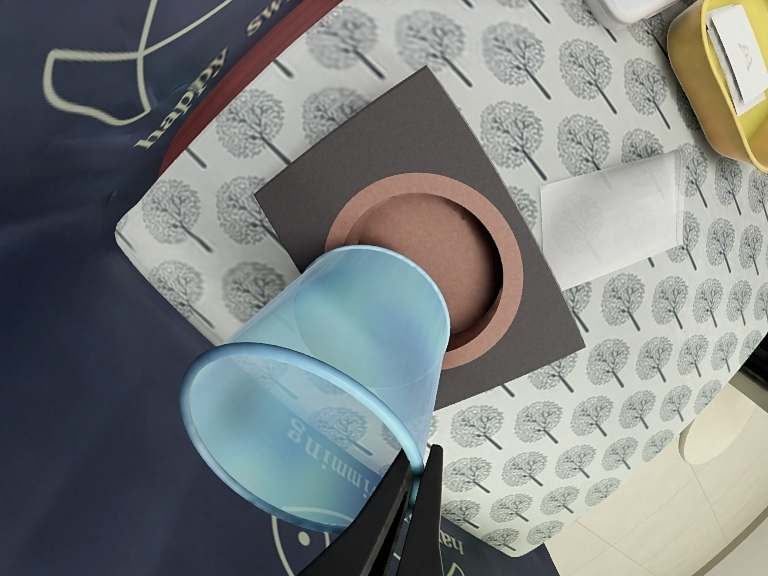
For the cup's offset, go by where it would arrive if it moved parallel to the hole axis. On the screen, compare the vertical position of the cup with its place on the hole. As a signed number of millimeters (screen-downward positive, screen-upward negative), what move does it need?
-22.6 mm
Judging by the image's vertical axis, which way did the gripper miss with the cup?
Down
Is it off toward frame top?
No
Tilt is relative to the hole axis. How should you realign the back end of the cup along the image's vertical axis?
Tilt it up
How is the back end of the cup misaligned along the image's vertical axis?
Tilted down
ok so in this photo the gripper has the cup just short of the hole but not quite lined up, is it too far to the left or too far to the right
too far to the left
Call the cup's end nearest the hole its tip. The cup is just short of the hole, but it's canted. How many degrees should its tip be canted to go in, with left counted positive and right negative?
-3°
